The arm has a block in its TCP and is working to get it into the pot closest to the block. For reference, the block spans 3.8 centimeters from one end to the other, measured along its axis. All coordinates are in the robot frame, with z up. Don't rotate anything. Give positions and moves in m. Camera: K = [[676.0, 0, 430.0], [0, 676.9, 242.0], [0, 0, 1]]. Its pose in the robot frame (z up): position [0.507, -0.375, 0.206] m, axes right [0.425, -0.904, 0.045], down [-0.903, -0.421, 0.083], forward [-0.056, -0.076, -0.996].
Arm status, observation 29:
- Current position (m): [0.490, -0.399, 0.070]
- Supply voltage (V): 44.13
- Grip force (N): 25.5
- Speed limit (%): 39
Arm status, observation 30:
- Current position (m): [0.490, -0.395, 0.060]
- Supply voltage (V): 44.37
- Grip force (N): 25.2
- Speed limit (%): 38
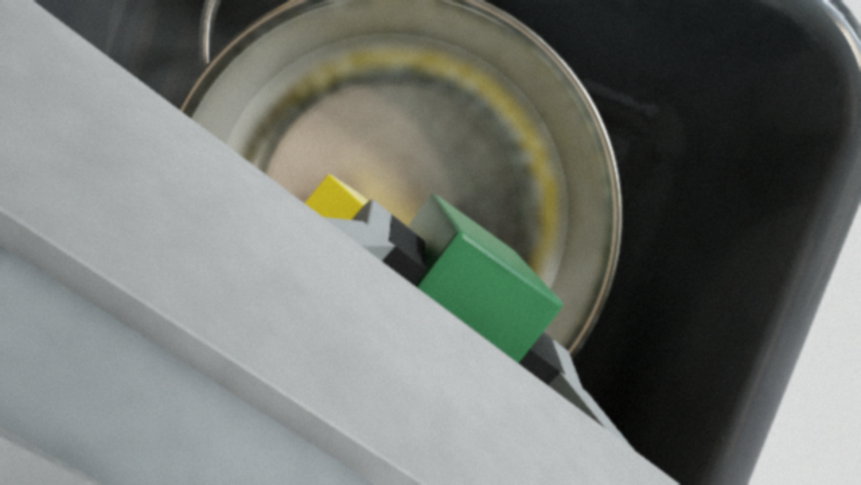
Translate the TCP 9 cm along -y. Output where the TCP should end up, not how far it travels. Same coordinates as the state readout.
[0.490, -0.485, 0.060]
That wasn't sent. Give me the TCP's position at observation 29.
[0.490, -0.399, 0.070]
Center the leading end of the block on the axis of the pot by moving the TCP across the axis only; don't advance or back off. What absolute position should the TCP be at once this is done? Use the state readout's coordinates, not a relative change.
[0.499, -0.381, 0.060]
